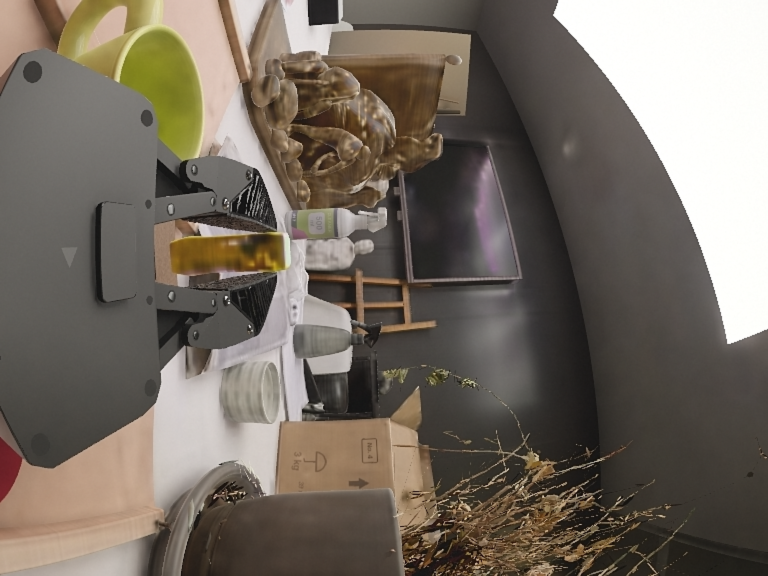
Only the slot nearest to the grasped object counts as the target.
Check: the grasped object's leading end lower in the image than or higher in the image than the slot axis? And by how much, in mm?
0.6 mm higher

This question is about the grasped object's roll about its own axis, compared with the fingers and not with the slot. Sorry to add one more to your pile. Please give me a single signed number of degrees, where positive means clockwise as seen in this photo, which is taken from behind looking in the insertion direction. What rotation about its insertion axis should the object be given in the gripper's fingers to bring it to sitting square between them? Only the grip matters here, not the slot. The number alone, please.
5

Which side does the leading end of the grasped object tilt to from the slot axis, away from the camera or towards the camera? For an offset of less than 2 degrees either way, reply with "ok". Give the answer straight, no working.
away

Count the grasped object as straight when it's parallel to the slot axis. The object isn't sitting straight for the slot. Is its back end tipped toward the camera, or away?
Toward

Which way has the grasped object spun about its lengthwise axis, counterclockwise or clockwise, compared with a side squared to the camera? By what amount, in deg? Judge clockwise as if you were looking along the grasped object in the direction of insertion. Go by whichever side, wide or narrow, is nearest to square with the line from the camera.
4 degrees counterclockwise

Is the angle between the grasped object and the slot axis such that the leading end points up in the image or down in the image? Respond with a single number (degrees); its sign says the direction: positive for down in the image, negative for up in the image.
-1
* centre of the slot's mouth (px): [149, 260]
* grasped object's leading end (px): [173, 257]
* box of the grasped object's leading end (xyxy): [168, 241, 178, 273]
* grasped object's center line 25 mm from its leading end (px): [198, 255]
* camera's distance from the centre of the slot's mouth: 26.3 cm
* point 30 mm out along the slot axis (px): [182, 257]
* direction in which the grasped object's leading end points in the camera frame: [-0.99, 0.00, 0.14]
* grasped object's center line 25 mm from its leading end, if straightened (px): [202, 254]
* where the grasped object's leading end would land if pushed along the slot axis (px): [150, 259]
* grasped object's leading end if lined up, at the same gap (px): [172, 258]
